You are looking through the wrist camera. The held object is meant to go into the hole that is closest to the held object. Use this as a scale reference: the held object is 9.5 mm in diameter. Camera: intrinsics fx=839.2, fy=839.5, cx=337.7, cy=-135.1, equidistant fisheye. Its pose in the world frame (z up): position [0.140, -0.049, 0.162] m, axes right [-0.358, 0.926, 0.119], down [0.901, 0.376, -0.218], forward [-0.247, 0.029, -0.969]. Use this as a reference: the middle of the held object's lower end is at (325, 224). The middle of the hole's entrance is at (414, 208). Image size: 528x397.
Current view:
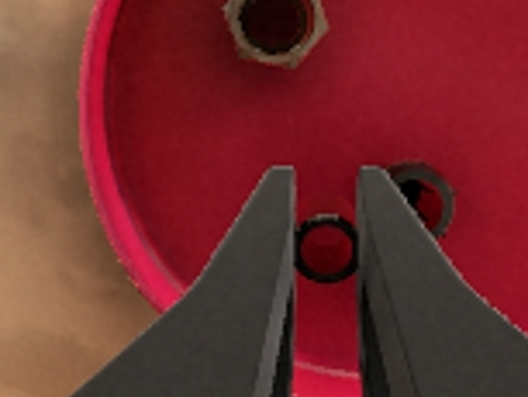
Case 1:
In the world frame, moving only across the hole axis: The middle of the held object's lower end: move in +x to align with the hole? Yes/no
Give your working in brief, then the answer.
Move right ≈ 17.3 mm, along [-0.36, 0.93, 0.00]
Move down in the image ≈ 1.7 mm, along [0.93, 0.36, 0.00]
x: 17.3 × -0.36 + 1.7 × 0.93 = -4.6 mm
Final answer: no
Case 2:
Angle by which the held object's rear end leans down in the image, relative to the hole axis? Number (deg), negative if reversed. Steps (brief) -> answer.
Leading end at (325, 224)
10 mm back along its center line: (326, 241)
If it were straight, that would be at (333, 239)
The difference has a component of 1.5 px down in the image
At about 7.06 px/mm, that's 1.5 / 7.06 = 0.2 mm
Its rear end leans asin(0.2 / 10) = 1° that way, so its leading end points up in the image
Final answer: 1
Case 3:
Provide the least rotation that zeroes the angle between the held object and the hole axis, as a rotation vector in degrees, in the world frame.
[-5, -3, 0]
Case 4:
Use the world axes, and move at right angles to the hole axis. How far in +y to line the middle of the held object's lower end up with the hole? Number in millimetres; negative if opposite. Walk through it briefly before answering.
Move right ≈ 17.3 mm, along [-0.36, 0.93, 0.00]
Move down in the image ≈ 1.7 mm, along [0.93, 0.36, 0.00]
y: 17.3 × 0.93 + 1.7 × 0.36 = 16.7 mm
Final answer: 16.7
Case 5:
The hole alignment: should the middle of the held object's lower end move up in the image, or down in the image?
down
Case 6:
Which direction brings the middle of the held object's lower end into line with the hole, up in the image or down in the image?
down
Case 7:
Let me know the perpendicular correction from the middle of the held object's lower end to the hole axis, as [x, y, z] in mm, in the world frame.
[-4.6, 16.7, 0.0]
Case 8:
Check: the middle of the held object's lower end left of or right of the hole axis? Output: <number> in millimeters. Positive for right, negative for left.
-17.3
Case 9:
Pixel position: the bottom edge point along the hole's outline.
(414, 236)
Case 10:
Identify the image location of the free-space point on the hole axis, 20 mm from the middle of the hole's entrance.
(442, 231)
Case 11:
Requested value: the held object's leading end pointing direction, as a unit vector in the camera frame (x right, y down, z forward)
[-0.02, 0.20, 0.98]
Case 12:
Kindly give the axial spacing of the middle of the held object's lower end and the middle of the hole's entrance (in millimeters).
19.5 mm
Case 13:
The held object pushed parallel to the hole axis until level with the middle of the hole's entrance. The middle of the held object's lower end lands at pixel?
(313, 201)
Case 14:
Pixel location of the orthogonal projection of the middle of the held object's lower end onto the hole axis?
(441, 231)
